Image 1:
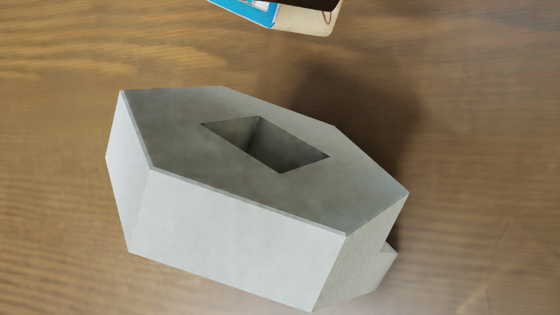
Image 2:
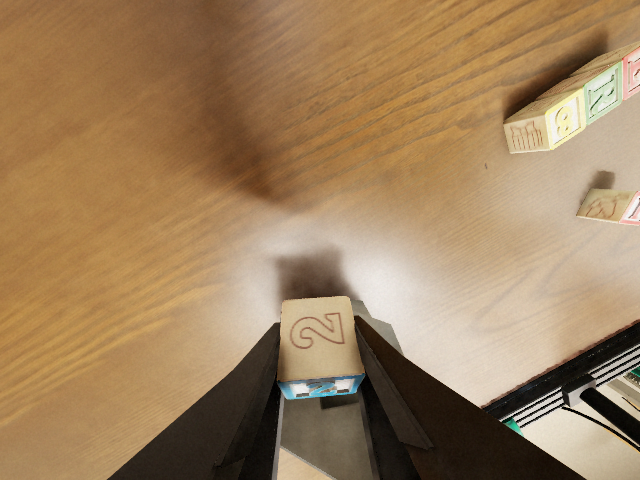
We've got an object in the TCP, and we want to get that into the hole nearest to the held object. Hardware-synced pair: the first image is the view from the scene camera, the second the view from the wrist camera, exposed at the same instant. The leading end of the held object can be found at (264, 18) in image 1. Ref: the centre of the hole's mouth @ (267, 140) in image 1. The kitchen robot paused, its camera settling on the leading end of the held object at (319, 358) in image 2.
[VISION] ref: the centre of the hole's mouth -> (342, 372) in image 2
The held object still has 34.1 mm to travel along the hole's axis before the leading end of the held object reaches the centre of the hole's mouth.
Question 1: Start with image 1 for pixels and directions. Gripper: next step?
Turn the object 4 deg counterclockwise, as seen from its back end. Shift the object 13.0 mm right and 7.1 mm towards the camera. Then push it straight in.
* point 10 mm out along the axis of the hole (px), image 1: (278, 112)
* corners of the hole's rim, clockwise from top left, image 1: (199, 123), (258, 115), (330, 156), (280, 174)
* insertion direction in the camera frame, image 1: [-0.33, 0.87, 0.37]
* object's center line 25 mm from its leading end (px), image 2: (318, 337)
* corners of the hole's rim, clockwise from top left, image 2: (313, 348), (359, 341), (376, 399), (321, 409)
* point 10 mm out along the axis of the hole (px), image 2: (344, 366)
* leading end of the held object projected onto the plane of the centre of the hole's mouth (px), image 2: (318, 377)
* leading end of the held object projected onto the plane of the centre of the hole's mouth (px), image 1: (231, 120)
